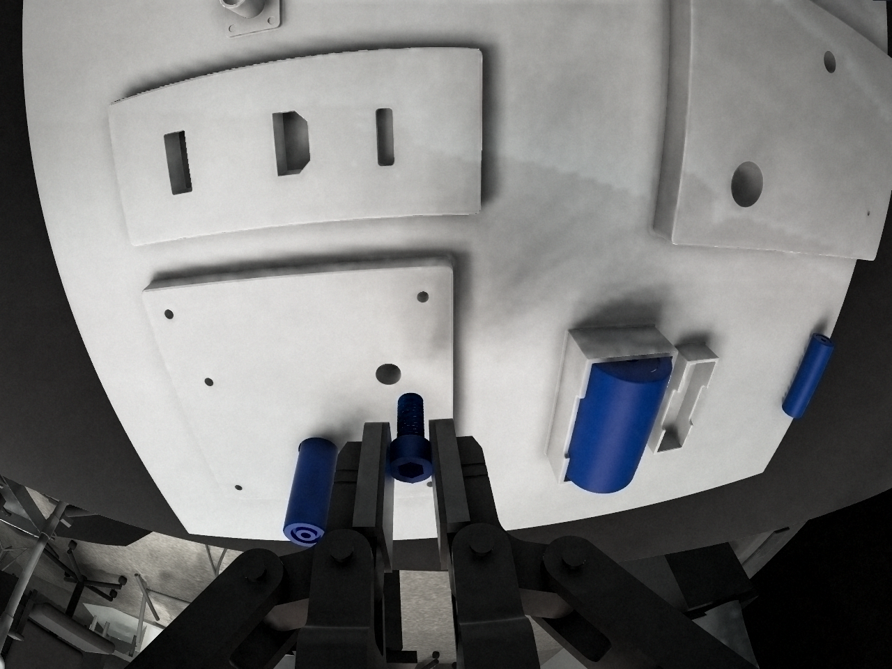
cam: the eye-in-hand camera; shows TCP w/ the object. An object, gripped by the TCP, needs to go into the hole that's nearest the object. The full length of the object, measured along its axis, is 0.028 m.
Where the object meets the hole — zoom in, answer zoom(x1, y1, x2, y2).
zoom(330, 350, 480, 500)
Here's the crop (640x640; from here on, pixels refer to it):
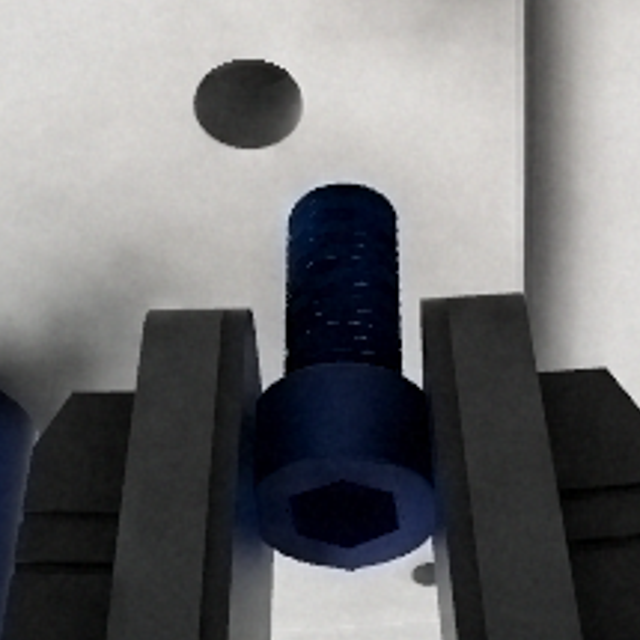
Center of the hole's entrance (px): (248,105)
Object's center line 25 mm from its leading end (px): (344,478)
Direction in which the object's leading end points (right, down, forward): [-0.07, -0.57, 0.82]
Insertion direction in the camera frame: [-0.10, -0.50, 0.86]
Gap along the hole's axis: 15.1 mm
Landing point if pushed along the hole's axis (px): (337,103)
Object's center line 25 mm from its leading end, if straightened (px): (354,456)
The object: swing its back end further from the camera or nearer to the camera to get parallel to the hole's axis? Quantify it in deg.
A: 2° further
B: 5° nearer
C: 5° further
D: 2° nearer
B
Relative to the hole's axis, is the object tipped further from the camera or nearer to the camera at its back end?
Further
